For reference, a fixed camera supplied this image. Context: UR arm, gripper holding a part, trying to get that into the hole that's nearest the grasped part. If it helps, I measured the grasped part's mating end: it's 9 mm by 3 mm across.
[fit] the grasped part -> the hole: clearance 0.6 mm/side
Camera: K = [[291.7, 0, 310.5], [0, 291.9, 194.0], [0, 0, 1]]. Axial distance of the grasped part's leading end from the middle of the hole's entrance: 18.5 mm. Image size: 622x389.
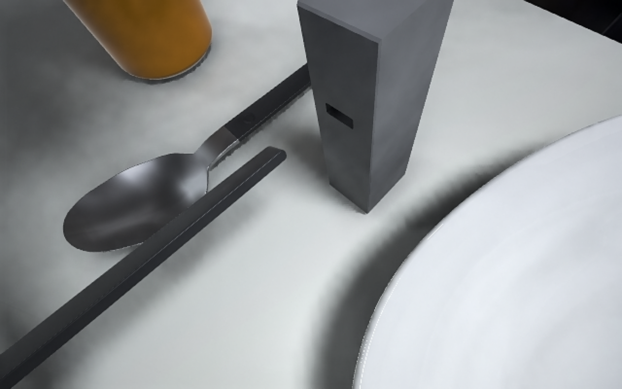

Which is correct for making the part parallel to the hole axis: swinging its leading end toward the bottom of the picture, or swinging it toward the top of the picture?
Up

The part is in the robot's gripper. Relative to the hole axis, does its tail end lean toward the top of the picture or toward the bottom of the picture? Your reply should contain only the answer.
Up

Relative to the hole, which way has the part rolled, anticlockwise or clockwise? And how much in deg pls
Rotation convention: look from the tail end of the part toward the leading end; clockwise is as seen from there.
30 degrees anticlockwise

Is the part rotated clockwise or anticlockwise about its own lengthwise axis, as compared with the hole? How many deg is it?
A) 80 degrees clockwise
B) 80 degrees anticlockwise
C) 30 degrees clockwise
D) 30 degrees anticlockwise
D

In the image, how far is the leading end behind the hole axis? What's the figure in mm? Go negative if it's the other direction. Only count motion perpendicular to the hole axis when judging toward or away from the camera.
3

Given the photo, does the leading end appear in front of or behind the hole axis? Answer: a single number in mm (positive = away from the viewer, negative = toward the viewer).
3

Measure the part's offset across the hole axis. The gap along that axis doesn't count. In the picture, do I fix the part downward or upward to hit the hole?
Fix it downward in the picture.

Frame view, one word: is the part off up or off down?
up

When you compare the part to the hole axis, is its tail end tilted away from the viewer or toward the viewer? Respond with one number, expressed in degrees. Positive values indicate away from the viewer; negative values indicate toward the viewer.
-2

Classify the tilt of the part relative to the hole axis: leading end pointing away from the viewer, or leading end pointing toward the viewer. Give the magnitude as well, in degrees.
2 degrees away
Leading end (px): x=280, y=149
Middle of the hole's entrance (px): x=339, y=115
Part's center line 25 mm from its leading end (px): x=205, y=209
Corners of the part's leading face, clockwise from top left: x=270, y=143, x=284, y=147, x=289, y=156, x=275, y=151
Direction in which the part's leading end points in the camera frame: [0.72, -0.64, 0.27]
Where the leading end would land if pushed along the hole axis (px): x=326, y=108
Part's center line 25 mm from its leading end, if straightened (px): x=209, y=212
